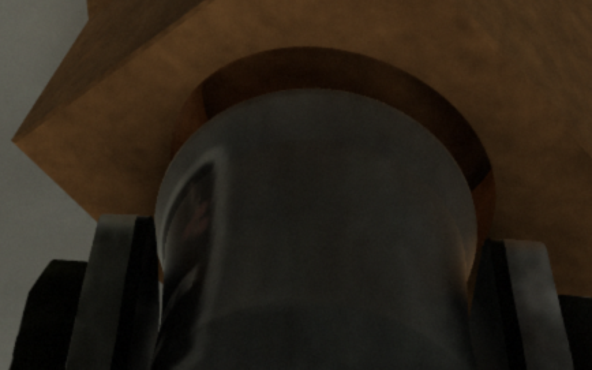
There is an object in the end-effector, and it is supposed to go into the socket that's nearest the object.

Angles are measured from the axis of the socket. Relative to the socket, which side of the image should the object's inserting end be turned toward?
Right
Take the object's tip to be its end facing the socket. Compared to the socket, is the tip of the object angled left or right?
Left.
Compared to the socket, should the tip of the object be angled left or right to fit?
Right.
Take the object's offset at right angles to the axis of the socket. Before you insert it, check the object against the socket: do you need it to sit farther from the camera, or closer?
Closer
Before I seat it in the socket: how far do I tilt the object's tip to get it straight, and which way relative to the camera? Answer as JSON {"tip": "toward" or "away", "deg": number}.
{"tip": "toward", "deg": 12}
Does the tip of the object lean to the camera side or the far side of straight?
It leans to the far side, by 12°.
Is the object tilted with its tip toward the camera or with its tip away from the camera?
It's tilted 12° with its tip away from the camera.
